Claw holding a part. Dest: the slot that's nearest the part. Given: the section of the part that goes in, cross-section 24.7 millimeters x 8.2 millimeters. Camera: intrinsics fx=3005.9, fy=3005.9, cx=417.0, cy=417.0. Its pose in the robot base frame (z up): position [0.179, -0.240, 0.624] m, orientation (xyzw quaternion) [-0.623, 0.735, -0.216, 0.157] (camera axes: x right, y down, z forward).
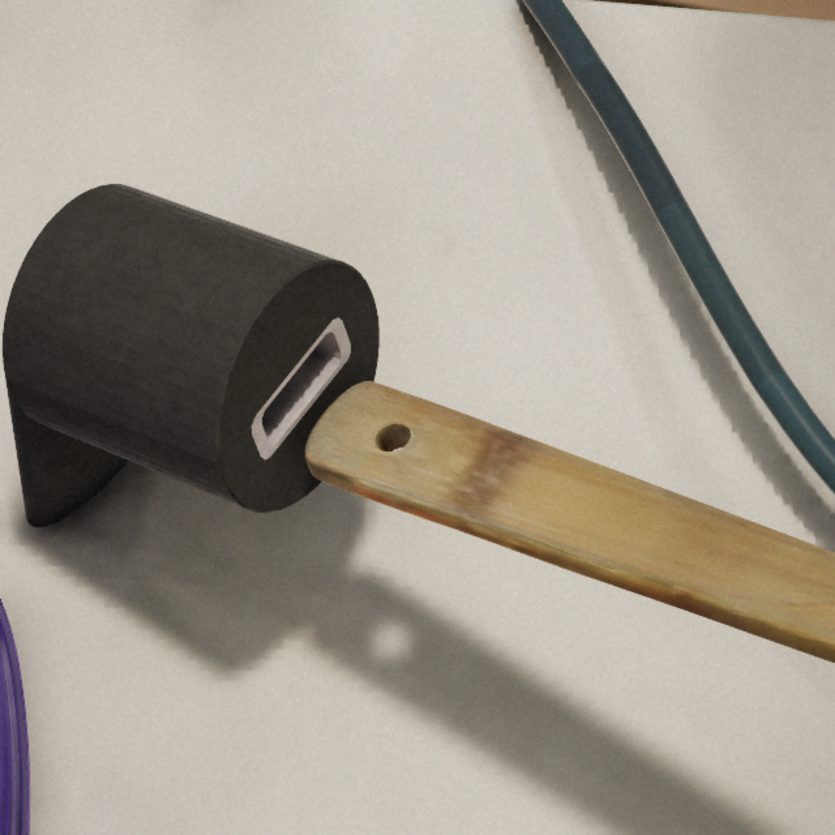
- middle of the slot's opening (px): [301, 388]
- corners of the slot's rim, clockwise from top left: [331, 327], [343, 359], [271, 449], [259, 417]
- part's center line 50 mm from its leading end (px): [517, 494]
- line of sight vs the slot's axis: 58°
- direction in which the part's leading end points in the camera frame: [-0.81, -0.29, 0.51]
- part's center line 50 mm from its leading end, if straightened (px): [517, 498]
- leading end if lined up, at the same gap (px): [314, 392]
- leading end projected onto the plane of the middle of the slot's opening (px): [312, 418]
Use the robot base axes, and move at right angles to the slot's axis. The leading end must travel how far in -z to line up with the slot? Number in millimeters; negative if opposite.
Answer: -9.5
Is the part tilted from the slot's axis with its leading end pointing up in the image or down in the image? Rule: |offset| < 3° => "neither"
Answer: neither
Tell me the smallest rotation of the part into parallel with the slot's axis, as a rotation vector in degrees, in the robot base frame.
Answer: [1, -1, 0]
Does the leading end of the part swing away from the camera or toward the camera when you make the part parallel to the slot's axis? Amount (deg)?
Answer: toward, 1°
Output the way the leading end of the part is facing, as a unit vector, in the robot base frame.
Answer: [0.65, 0.69, -0.32]
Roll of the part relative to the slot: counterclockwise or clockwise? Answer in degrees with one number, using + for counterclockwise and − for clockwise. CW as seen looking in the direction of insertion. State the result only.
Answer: 0
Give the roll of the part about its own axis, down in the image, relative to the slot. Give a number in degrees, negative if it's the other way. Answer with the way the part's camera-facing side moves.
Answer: 0
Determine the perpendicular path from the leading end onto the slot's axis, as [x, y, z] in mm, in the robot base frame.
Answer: [2.2, 2.1, 9.5]
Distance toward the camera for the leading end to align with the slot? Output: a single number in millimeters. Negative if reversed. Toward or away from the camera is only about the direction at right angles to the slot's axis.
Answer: +8.5
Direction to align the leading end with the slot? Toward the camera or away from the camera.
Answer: toward
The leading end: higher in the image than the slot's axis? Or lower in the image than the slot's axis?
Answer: lower
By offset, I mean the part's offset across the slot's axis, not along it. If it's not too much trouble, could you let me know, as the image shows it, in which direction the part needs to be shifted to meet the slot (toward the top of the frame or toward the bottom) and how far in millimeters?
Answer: Toward the top of the frame, 5.2 mm
